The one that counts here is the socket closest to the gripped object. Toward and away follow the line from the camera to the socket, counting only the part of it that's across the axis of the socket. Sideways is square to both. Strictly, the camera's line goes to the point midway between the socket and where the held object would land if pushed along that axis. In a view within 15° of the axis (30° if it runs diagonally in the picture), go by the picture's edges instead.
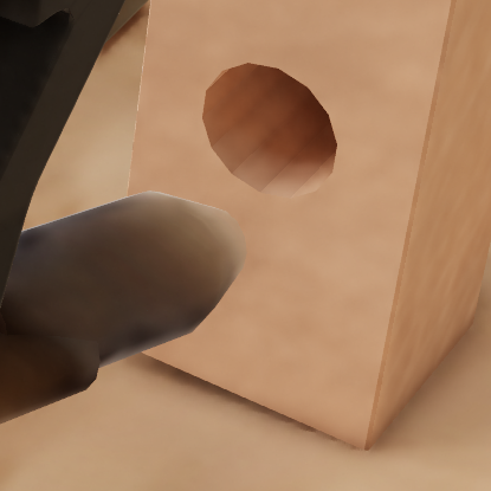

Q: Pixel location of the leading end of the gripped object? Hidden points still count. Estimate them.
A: (219, 243)
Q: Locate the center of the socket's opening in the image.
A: (269, 131)
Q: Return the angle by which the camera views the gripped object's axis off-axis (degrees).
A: 44 degrees
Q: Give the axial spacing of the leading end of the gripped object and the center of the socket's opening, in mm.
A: 30.1 mm
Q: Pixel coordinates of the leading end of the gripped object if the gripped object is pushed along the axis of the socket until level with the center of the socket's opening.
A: (330, 130)
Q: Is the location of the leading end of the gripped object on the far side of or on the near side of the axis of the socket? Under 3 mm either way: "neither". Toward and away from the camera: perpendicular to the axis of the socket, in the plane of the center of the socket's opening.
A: Near side
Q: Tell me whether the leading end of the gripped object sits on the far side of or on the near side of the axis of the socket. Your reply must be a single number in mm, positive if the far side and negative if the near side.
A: -7.4
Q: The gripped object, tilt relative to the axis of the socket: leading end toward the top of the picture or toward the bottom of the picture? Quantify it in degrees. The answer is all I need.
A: Down, 17 degrees
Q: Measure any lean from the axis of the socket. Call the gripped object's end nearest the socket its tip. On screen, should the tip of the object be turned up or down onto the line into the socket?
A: up
